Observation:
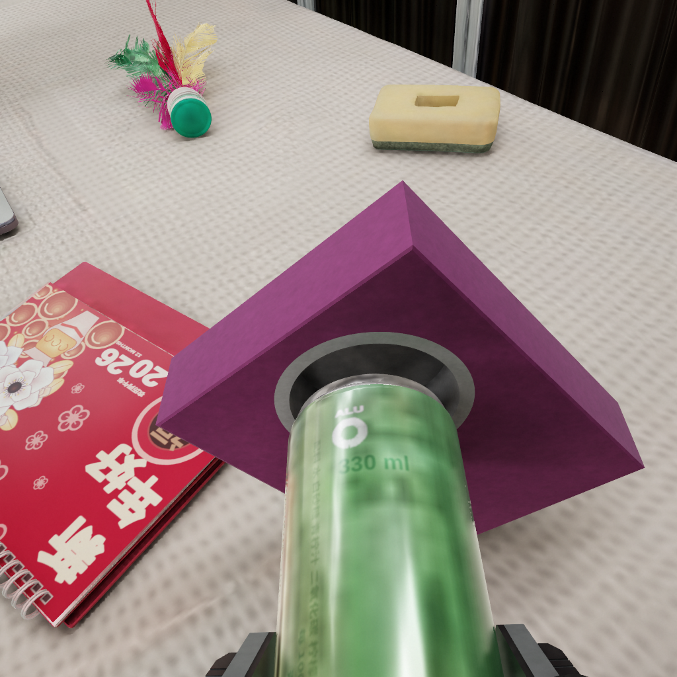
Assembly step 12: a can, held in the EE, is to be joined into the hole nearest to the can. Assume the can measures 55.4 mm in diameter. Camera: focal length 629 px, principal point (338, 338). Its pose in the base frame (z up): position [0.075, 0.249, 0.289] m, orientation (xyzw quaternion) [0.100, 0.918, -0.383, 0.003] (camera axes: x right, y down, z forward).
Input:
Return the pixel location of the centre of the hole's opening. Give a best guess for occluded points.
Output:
(374, 402)
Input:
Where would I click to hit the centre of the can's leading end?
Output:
(371, 424)
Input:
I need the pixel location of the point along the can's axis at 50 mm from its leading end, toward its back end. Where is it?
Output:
(380, 563)
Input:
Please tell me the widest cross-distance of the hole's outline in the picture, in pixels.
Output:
170 px
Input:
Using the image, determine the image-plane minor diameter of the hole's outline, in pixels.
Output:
107 px
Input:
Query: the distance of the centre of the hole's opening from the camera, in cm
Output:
21.6 cm
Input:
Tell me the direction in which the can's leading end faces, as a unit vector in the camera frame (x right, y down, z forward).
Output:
[-0.01, -0.67, 0.74]
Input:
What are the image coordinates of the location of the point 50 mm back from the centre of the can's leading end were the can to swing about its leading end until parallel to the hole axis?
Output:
(380, 567)
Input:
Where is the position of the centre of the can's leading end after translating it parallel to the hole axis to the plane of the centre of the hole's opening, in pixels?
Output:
(370, 410)
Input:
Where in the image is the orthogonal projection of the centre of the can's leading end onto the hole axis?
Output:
(375, 417)
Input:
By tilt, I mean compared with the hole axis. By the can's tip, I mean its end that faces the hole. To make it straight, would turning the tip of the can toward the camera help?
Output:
Yes
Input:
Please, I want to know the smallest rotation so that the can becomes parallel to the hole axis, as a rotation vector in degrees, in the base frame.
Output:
[-3, 0, 0]
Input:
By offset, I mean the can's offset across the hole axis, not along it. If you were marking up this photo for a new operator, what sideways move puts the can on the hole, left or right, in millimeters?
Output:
Right, 1 mm
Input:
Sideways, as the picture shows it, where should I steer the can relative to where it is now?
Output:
Further right
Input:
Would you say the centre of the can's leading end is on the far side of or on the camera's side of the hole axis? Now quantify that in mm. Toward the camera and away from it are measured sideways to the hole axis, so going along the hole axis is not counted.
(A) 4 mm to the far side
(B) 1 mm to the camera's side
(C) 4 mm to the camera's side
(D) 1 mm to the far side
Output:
A
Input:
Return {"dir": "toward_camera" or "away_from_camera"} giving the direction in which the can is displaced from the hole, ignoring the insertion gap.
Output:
{"dir": "away_from_camera"}
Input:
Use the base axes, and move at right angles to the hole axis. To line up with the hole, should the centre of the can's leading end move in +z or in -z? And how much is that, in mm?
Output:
+z, 4 mm
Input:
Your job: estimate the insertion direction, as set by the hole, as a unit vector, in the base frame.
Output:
[-0.17, -0.99, 0.00]
